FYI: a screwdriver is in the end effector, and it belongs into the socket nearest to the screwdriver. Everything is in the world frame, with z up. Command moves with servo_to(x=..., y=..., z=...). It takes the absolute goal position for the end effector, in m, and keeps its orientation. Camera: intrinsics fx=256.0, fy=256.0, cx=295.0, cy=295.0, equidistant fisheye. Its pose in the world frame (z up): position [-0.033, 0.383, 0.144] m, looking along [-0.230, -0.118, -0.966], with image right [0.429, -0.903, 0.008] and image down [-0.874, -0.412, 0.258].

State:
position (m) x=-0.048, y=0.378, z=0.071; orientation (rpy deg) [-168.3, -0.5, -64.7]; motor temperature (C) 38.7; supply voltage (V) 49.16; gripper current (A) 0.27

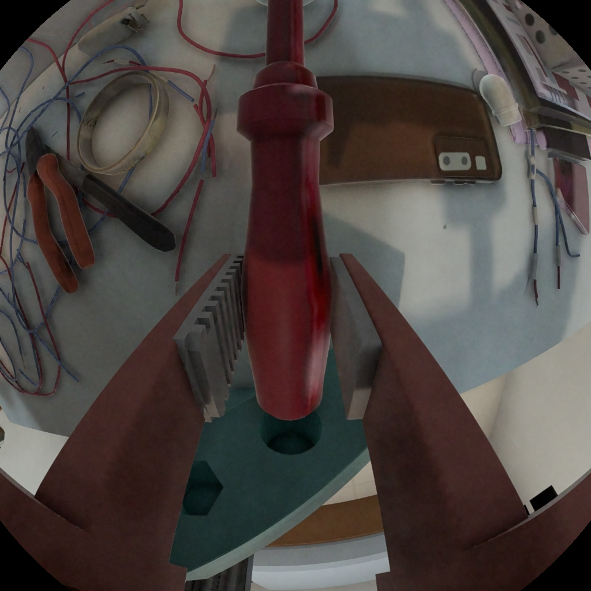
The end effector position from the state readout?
x=-0.048, y=0.378, z=0.071
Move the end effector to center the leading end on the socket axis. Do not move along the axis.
servo_to(x=-0.048, y=0.377, z=0.073)
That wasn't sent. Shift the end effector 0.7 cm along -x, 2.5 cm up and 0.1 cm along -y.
servo_to(x=-0.055, y=0.377, z=0.096)
